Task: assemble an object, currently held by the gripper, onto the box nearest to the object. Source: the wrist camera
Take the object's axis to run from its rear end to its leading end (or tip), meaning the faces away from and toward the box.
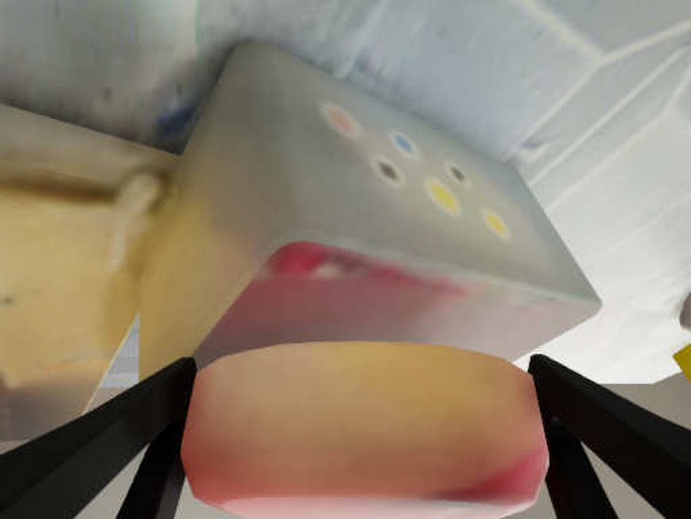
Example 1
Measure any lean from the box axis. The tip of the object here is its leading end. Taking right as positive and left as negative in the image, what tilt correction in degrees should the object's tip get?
-14.8°
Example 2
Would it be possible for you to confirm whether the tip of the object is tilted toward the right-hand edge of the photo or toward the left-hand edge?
It is tilted toward the right-hand edge.
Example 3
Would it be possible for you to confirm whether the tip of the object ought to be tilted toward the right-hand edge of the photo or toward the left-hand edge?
It ought to be tilted toward the left-hand edge.
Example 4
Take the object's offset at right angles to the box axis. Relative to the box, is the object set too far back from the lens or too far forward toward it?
Too far back from the lens, 3.9 mm.
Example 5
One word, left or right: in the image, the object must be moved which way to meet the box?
right
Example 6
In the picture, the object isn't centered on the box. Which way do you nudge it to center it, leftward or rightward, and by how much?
Rightward, 14.6 mm
